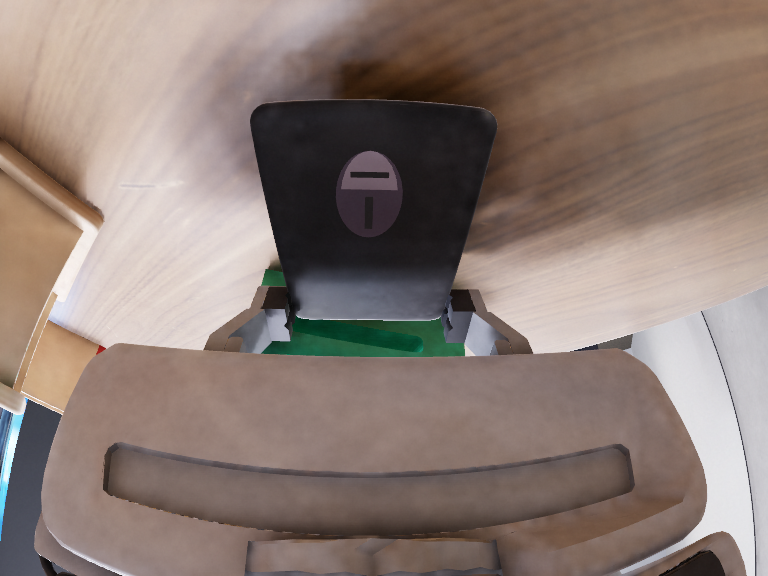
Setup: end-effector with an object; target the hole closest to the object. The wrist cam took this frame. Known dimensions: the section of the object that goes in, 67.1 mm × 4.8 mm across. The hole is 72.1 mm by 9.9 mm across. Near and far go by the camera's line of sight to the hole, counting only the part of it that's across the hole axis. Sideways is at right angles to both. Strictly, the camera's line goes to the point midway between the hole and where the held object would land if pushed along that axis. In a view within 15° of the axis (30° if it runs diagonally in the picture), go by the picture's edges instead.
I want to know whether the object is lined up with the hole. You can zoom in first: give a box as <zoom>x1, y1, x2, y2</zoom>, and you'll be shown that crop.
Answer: <zoom>120, 50, 520, 450</zoom>
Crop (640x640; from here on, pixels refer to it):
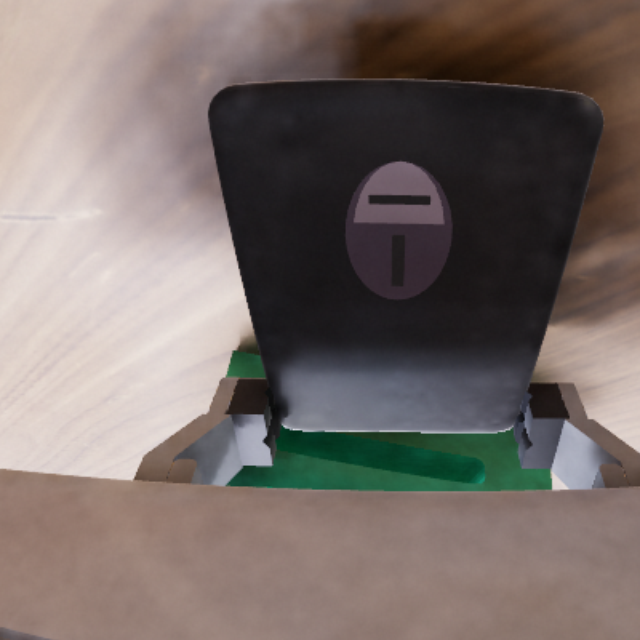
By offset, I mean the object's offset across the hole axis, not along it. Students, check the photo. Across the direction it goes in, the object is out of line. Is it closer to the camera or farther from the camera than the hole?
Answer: Closer
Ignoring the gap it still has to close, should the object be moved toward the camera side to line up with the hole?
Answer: No
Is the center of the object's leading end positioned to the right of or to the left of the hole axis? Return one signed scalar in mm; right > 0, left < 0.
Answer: 1
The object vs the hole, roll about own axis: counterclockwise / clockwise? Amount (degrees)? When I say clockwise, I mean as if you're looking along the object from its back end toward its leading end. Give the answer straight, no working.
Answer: 3° counterclockwise
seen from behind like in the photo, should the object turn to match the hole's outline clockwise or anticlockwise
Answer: clockwise
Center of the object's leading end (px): (397, 428)
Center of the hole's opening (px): (379, 454)
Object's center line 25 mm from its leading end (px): (398, 373)
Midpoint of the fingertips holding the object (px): (397, 396)
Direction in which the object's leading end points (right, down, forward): [-0.05, 0.61, 0.79]
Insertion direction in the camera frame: [-0.30, 0.52, 0.80]
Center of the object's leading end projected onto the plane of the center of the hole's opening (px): (379, 459)
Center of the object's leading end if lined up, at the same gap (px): (397, 423)
